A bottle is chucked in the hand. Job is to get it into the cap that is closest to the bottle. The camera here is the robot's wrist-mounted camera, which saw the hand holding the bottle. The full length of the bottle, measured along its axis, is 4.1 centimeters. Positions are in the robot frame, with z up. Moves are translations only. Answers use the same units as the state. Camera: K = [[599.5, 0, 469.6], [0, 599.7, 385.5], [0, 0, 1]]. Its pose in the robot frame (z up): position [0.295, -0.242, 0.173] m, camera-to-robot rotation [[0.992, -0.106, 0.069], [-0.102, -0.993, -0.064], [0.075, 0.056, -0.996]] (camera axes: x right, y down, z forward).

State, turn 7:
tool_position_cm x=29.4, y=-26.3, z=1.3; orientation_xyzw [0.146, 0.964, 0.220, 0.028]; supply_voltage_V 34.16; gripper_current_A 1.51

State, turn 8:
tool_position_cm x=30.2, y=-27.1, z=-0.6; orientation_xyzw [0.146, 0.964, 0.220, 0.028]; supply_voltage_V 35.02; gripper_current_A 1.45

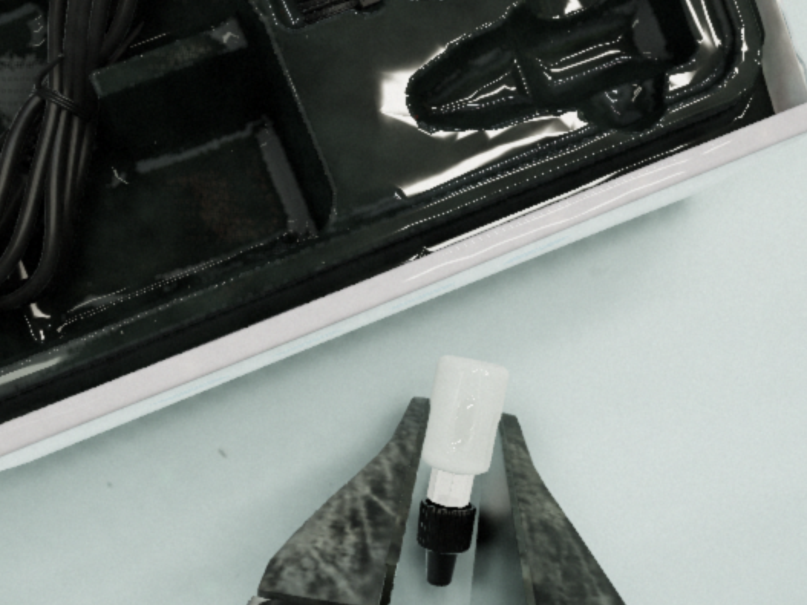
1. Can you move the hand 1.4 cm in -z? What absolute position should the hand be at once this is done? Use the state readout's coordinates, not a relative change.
x=30.2, y=-27.1, z=-2.0
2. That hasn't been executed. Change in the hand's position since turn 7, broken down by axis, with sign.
x=0.8, y=-0.8, z=-1.9
